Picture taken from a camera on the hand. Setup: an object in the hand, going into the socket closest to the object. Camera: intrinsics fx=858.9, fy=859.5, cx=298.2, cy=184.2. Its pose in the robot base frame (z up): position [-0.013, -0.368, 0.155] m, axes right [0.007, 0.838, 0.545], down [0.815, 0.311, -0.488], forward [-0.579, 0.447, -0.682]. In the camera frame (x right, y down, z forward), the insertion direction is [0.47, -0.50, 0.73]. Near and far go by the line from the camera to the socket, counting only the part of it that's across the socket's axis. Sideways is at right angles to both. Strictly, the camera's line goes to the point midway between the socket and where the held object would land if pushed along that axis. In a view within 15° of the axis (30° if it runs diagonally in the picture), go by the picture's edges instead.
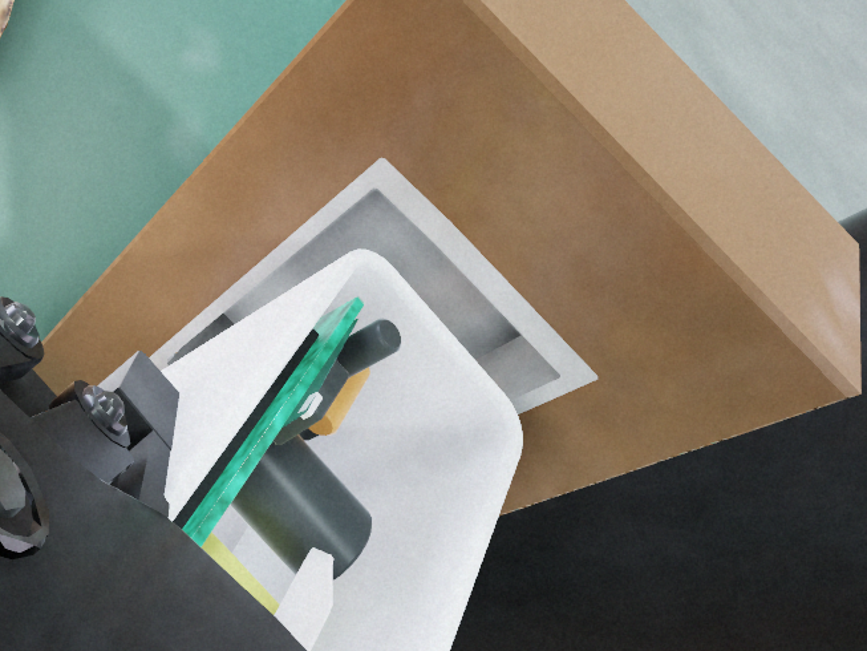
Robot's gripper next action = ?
Twist the object 4 degrees counterclockwise, as seen from its back end. Move the object 0.08 cm right and 0.31 cm closer to the camera. Then slide it straight in.

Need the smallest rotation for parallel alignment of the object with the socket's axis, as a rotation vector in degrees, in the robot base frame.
[1, 1, 0]

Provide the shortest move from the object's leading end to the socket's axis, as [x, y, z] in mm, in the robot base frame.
[-0.1, -0.1, 3.2]

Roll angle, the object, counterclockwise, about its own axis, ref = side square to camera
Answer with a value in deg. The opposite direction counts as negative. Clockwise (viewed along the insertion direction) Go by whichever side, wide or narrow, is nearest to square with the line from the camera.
-20

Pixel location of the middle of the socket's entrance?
(331, 367)

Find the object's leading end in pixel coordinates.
(303, 399)

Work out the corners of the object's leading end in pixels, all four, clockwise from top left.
(139, 387), (372, 241), (525, 415), (254, 512)

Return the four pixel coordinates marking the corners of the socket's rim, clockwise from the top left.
(163, 362), (377, 184), (564, 375), (299, 498)

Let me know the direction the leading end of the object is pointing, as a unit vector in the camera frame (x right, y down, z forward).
[0.45, -0.49, 0.75]

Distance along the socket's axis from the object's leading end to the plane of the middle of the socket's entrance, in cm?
0.47 cm

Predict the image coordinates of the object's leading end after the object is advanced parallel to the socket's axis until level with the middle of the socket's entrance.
(319, 376)

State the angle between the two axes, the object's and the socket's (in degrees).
1 degree
